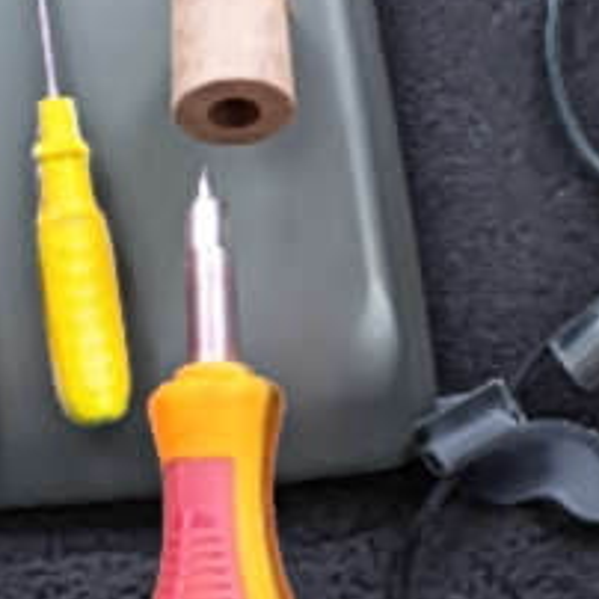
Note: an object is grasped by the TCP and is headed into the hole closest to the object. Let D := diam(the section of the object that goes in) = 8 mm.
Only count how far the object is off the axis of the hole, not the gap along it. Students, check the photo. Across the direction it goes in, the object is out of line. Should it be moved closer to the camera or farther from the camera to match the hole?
Farther

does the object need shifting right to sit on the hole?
yes

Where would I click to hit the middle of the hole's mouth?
(234, 113)

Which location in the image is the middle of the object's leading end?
(204, 165)

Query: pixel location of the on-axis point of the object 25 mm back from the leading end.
(211, 310)

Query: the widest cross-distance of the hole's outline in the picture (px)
55

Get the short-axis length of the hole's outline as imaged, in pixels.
31

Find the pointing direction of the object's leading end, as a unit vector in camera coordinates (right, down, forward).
[-0.03, -0.88, 0.48]

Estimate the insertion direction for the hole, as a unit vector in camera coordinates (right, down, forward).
[-0.01, -0.87, 0.49]

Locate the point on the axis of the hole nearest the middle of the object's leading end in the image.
(237, 175)

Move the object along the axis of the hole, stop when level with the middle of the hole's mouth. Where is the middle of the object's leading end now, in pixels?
(202, 103)

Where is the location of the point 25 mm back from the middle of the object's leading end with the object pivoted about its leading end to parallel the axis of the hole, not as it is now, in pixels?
(208, 309)
